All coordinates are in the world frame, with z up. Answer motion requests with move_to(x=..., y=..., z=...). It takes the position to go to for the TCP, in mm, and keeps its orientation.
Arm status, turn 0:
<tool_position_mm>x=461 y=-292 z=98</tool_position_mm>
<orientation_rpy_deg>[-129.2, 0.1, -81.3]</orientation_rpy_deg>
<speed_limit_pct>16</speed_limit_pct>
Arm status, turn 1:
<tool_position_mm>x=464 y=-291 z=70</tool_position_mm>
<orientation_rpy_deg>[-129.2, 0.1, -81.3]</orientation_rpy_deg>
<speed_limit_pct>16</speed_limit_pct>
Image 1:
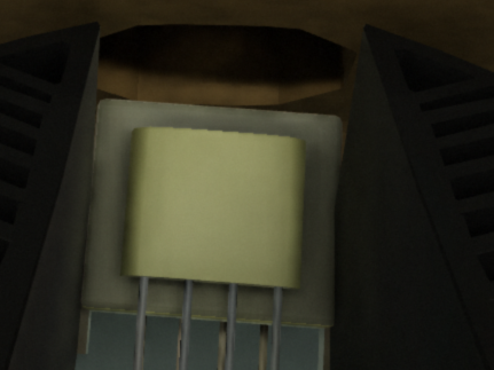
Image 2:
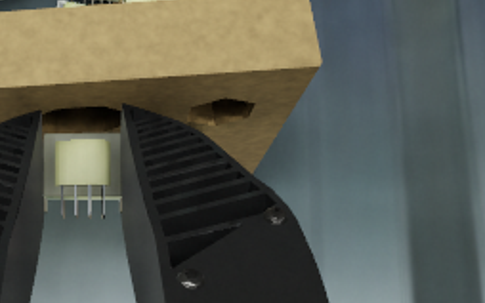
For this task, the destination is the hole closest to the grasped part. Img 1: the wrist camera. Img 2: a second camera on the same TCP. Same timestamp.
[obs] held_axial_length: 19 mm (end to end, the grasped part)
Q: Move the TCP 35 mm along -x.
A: move_to(x=429, y=-291, z=70)
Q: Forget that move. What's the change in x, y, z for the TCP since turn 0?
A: x=3 y=1 z=-28
